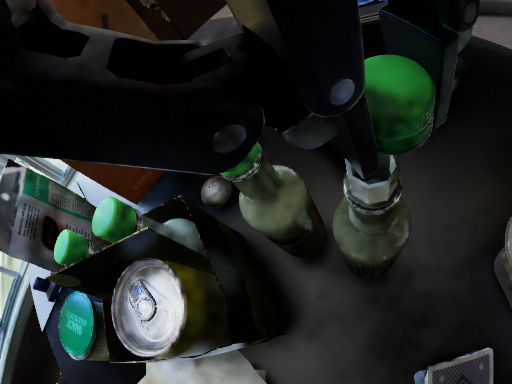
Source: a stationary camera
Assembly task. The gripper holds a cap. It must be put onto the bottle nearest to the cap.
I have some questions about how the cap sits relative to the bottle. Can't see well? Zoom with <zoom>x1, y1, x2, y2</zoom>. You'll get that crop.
<zoom>290, 60, 470, 240</zoom>
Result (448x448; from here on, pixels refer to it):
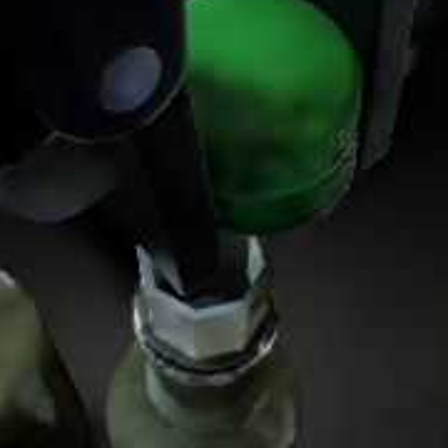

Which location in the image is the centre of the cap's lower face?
(254, 152)

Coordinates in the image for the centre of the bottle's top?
(204, 255)

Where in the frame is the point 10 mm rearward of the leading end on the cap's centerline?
(250, 100)

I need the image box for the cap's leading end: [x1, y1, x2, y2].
[156, 77, 352, 242]

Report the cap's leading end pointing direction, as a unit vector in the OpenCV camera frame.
[0.47, 0.36, 0.81]

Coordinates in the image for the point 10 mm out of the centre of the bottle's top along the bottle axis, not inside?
(203, 215)

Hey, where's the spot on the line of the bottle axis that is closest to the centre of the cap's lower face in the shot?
(201, 182)

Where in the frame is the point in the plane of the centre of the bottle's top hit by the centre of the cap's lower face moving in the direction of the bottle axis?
(250, 228)

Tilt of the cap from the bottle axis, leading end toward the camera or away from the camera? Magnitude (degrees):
4° away

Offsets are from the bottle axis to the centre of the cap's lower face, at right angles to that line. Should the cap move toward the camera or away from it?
toward

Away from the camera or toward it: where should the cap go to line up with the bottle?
Toward it

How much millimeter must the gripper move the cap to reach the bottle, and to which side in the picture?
7 mm to the left
